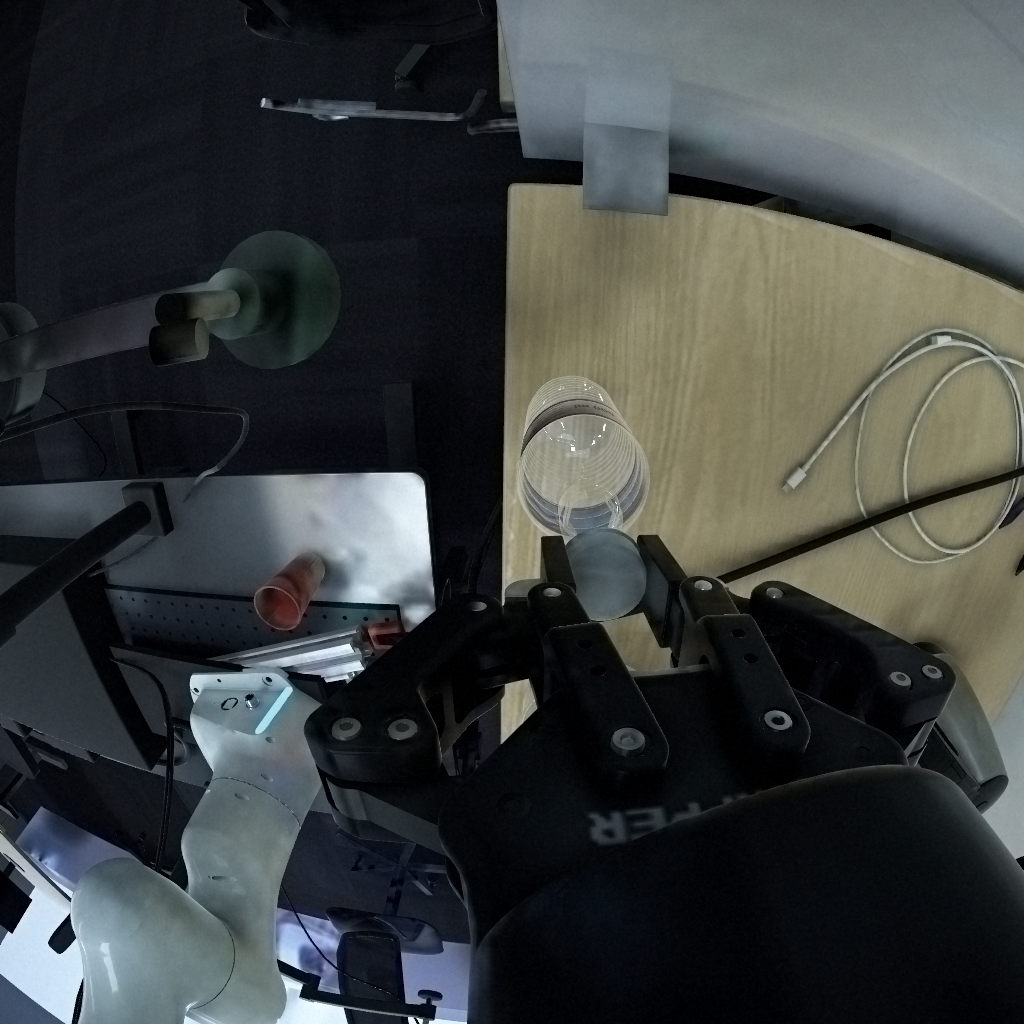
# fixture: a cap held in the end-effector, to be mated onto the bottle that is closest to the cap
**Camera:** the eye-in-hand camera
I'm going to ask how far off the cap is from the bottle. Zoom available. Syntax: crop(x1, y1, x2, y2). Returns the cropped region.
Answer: crop(500, 440, 700, 640)
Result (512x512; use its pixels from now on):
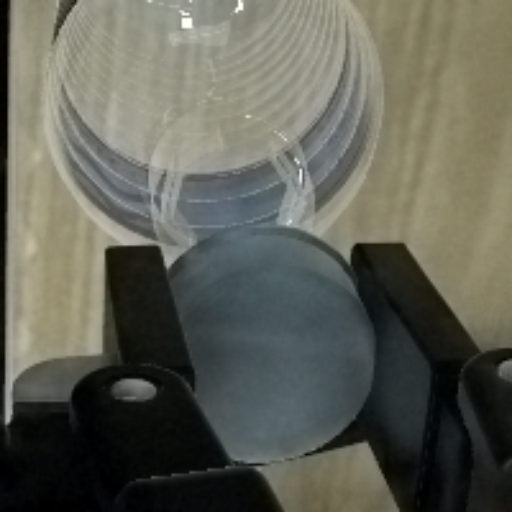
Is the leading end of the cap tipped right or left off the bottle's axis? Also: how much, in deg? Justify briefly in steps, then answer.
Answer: Leading end at [255, 328]
10 mm back along its center line: [268, 363]
If it were straight, that would be at [262, 368]
The difference has a component of 6.9 px right
At about 8.17 px/mm, that's 6.9 / 8.17 = 0.8 mm
Its rear end leans asin(0.8 / 10) = 5° that way, so its leading end points left
Answer: 5° left
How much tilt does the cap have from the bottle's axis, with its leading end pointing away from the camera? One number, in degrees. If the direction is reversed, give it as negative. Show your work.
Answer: If it were straight, the cap would be seen about 30° from end-on
It's seen about 28° from end-on
Its rear end leans 30 - 28 = 2° towards the camera, so its leading end points away from the camera
Answer: +2
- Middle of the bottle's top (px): [234, 211]
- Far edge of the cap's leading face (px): [272, 423]
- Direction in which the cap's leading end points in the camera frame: [-0.01, -0.34, 0.94]
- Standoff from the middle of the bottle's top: 36.0 mm
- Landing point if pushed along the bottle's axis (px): [234, 212]
